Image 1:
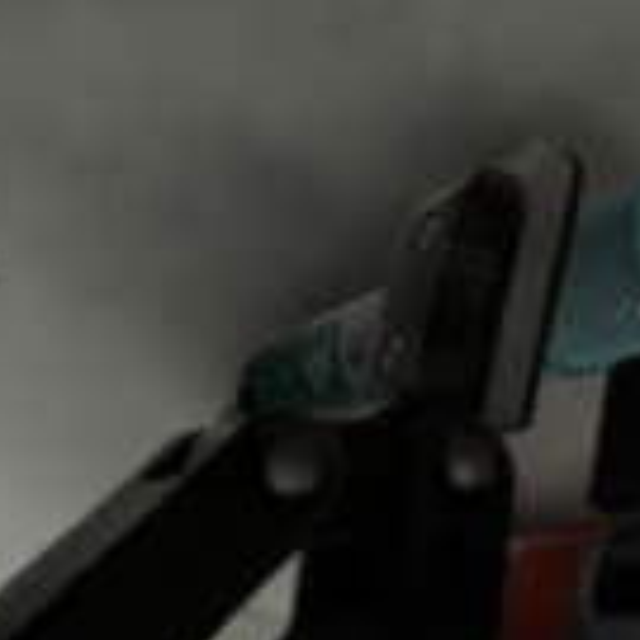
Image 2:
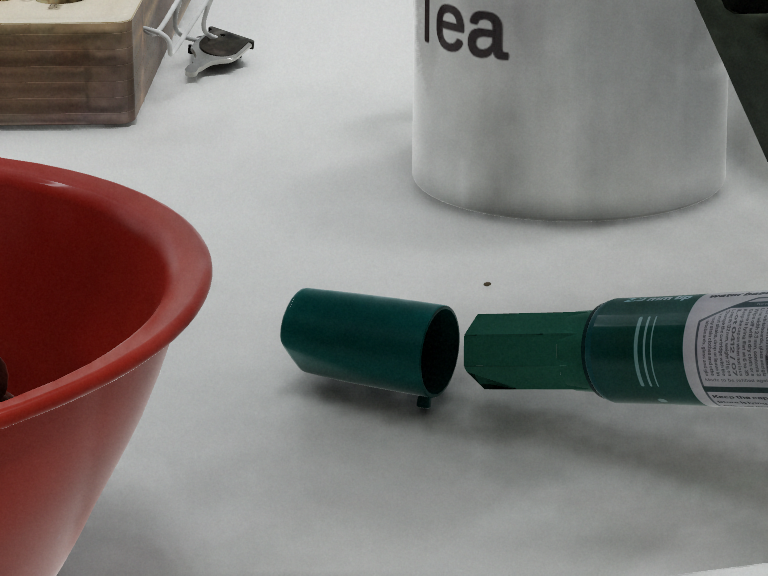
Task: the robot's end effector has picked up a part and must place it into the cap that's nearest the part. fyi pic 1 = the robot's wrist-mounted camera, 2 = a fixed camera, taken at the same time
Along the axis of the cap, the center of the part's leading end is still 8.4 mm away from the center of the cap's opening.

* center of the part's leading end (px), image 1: [273, 384]
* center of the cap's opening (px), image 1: [277, 404]
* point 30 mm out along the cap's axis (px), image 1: [324, 350]
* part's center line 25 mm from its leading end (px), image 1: [325, 370]
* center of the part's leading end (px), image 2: [486, 351]
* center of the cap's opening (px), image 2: [439, 351]
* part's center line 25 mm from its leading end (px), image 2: [592, 350]
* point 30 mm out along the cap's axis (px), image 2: [581, 375]
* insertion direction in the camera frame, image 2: [-0.89, -0.14, 0.44]
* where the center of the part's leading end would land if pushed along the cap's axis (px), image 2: [447, 345]
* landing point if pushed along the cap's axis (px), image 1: [262, 398]

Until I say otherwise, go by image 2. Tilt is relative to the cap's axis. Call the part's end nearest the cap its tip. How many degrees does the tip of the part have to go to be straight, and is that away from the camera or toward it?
14°, toward the camera

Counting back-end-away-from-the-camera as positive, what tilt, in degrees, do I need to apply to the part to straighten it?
14 degrees

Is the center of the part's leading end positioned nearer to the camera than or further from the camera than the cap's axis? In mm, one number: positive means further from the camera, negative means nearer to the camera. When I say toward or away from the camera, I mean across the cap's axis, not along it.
3

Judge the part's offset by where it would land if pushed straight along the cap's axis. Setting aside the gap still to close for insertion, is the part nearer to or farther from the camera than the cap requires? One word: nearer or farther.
farther
